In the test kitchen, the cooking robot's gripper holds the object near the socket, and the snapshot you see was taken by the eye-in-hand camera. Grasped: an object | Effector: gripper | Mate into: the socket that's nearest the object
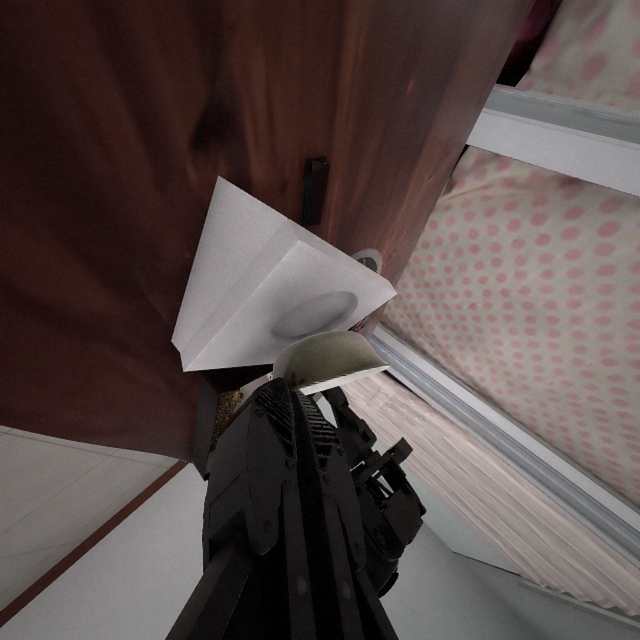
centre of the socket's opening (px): (315, 321)
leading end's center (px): (316, 341)
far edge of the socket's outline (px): (321, 336)
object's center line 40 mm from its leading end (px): (329, 384)
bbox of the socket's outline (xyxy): [269, 291, 358, 345]
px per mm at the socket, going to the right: 1.1
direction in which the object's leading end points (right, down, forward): [-0.27, -0.90, 0.34]
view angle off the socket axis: 66°
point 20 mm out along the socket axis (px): (324, 340)
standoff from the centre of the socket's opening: 15.0 mm
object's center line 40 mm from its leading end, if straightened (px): (335, 381)
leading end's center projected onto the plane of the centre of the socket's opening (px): (310, 328)
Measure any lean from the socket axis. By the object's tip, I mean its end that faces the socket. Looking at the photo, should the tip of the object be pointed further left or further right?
It should be pointed further left.
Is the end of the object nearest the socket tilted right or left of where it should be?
right
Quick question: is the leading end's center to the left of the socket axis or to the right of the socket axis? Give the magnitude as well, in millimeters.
left, 7.0 mm
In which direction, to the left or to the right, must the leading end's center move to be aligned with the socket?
right
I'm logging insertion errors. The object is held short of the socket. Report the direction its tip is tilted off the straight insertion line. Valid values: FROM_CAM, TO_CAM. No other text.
TO_CAM
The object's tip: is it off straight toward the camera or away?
Toward, by 4°.
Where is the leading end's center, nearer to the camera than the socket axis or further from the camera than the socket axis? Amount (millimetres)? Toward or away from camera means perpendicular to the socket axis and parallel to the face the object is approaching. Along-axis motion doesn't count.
Unclear from this view: probably between 5.0 mm further and 16.0 mm further. A closer look or another angle would help.
